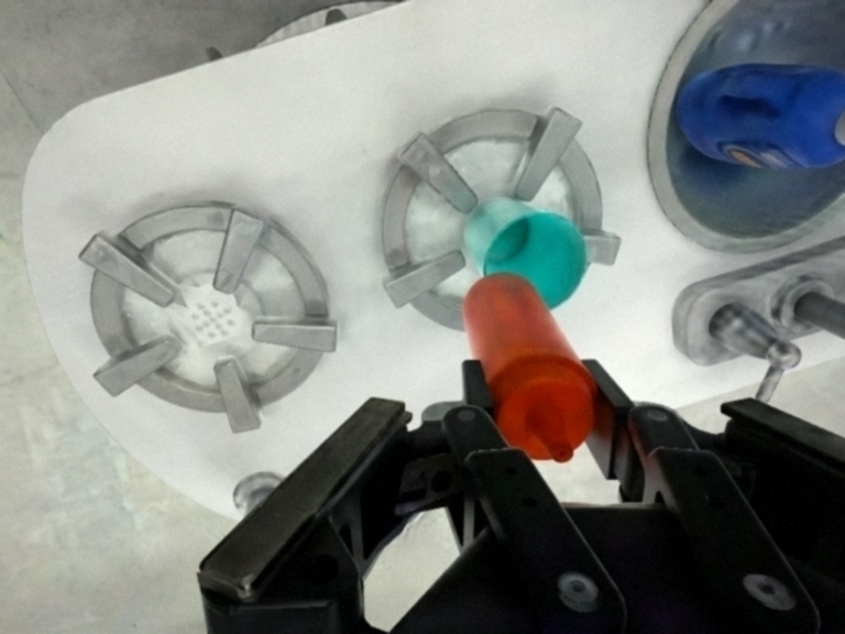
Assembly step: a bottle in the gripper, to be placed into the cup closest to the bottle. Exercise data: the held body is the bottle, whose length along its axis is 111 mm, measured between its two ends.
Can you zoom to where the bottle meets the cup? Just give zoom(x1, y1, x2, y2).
zoom(360, 110, 750, 500)
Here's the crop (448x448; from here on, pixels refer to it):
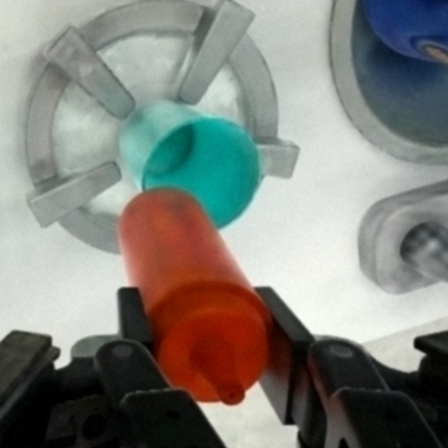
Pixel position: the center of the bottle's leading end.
[162, 228]
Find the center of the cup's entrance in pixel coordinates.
[202, 179]
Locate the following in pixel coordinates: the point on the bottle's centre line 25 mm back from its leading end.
[171, 250]
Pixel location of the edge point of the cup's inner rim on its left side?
[144, 181]
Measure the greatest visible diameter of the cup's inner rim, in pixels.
120
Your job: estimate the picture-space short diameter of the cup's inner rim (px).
105
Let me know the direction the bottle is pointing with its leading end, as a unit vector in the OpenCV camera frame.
[0.02, -0.33, 0.94]
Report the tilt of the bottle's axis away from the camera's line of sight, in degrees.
20
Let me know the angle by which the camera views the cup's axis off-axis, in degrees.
27
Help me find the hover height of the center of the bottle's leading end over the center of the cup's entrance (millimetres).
4
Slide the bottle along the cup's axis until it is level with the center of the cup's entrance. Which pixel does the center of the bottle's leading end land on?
[160, 225]
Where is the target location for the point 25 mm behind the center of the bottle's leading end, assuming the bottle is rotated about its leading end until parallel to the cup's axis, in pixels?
[181, 255]
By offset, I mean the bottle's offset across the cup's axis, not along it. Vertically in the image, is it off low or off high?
Low
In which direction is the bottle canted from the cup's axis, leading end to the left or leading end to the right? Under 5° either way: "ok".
right
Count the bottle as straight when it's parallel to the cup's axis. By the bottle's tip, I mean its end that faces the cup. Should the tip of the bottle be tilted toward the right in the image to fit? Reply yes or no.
no
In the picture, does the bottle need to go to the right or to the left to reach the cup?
It needs to go to the right.
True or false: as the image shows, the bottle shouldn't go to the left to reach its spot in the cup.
True
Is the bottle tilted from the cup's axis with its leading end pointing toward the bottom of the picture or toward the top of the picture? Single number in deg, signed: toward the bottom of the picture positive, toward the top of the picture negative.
4
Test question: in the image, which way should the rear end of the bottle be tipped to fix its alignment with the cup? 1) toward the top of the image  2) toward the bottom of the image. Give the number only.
2
